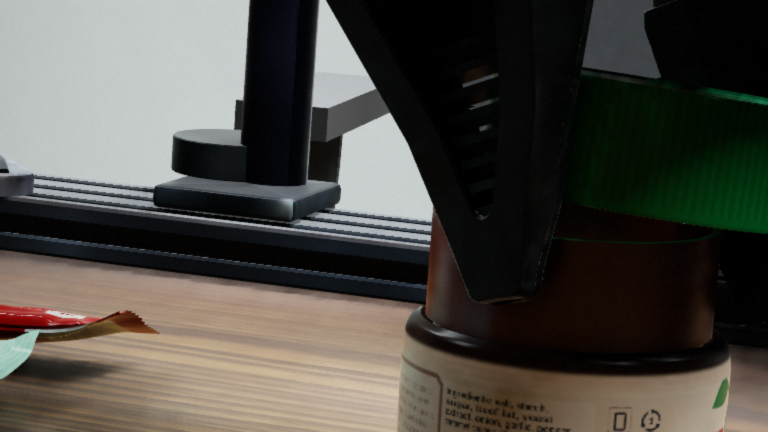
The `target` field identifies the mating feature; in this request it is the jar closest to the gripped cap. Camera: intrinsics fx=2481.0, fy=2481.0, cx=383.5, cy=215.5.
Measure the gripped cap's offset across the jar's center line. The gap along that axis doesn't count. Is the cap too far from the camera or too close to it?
Too close to the camera, by 13.6 mm.
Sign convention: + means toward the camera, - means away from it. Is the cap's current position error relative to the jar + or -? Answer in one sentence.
The error is +.
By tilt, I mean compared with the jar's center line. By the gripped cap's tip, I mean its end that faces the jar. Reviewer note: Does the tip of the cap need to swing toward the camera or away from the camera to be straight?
The tip needs to swing 3.8° away from the camera.
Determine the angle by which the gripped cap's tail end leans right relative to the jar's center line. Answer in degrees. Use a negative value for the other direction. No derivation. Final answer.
5.1
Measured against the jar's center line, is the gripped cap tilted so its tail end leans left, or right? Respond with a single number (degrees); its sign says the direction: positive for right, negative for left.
5.1
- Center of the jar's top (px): [576, 218]
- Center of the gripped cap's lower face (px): [643, 203]
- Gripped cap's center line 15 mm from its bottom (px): [656, 129]
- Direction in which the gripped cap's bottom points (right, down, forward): [-0.16, 0.98, 0.10]
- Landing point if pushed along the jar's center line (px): [641, 233]
